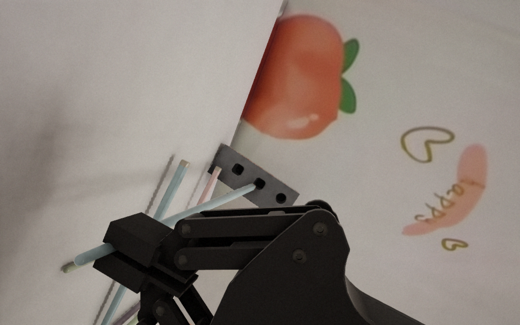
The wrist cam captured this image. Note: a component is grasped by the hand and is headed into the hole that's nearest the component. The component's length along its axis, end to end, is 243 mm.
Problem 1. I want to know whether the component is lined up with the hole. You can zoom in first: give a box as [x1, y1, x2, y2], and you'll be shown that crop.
[210, 130, 310, 230]
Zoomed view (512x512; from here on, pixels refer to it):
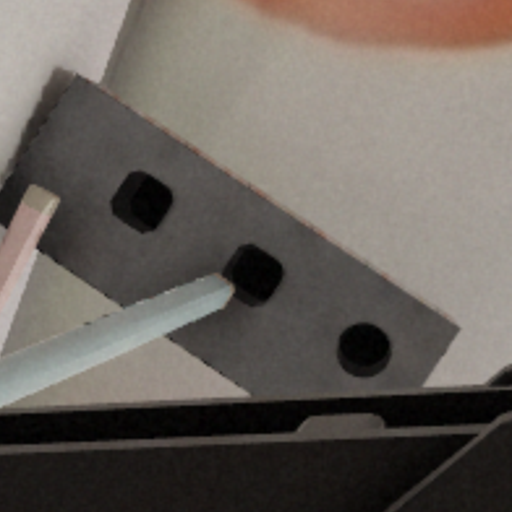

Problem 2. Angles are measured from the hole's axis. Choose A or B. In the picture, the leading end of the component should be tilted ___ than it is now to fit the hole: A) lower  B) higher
A

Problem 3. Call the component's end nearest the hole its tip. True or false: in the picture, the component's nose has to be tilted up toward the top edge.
False
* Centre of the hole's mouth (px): (251, 275)

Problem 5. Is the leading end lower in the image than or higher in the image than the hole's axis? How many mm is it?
3.1 mm lower

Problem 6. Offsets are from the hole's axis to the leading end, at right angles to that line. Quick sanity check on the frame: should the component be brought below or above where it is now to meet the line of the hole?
Above
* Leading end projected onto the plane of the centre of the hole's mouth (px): (221, 288)
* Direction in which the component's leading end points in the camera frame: [0.19, -0.01, 0.98]
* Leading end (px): (217, 290)

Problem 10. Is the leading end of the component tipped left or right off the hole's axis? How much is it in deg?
6 degrees right

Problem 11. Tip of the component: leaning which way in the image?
Right
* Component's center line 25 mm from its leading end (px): (191, 301)

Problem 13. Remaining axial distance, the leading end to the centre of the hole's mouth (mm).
Hard to tell from nearly end-on: probably 0 to 11 mm. A look from the side would help.
